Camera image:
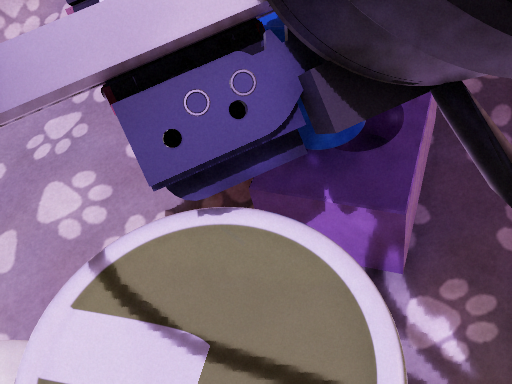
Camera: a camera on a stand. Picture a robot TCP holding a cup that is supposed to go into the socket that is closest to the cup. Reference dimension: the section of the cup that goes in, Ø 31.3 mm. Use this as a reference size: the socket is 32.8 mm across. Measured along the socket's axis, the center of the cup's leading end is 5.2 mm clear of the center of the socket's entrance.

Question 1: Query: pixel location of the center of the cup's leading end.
(326, 128)

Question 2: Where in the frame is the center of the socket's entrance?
(357, 116)

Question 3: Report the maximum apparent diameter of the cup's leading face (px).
79

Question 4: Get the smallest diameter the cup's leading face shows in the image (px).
42

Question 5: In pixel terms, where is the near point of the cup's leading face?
(326, 151)

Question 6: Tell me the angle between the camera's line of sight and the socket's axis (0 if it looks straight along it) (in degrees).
44

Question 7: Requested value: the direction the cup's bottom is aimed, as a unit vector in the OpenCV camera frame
[0.25, 0.76, 0.60]

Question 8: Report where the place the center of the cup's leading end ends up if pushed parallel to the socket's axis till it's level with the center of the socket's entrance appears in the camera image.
(327, 138)

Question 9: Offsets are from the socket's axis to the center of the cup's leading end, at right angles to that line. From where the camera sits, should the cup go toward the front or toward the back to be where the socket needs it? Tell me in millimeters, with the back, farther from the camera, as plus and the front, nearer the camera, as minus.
+9.1 mm

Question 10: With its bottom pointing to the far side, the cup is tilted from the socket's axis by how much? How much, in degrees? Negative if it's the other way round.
-14

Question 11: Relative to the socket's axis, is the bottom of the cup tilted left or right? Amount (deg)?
5 degrees right

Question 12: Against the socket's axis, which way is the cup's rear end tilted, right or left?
Left

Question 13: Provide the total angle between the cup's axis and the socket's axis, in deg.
15
